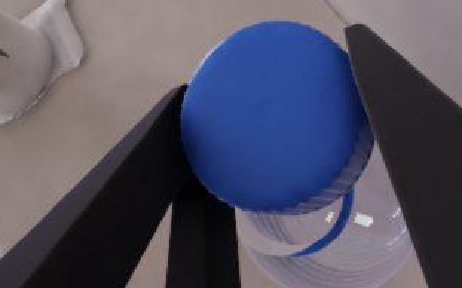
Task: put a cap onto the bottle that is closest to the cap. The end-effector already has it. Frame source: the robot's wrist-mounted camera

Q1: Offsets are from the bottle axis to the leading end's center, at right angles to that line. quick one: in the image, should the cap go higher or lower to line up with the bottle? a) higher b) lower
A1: b
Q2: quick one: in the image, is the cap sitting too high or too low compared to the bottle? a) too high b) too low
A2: a
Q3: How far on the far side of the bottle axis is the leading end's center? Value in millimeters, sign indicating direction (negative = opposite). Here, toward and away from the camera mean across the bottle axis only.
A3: -6.4
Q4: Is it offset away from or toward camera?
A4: Toward
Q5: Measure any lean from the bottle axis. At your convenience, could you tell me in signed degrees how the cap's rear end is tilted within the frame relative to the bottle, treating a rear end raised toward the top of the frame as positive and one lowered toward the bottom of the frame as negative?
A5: +2°
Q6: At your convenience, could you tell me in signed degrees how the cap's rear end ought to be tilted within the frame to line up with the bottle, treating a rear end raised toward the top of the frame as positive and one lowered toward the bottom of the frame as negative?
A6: -2°
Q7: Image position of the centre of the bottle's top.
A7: (277, 189)
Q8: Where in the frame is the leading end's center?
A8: (290, 122)
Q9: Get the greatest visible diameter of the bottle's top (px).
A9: 127 px
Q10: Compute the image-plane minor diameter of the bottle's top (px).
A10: 112 px
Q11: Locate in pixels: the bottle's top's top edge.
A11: (287, 129)
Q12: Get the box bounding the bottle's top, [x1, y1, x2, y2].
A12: [223, 129, 335, 255]
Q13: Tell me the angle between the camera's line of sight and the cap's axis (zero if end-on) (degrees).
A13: 20°
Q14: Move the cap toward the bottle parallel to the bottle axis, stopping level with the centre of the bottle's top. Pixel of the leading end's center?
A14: (314, 135)
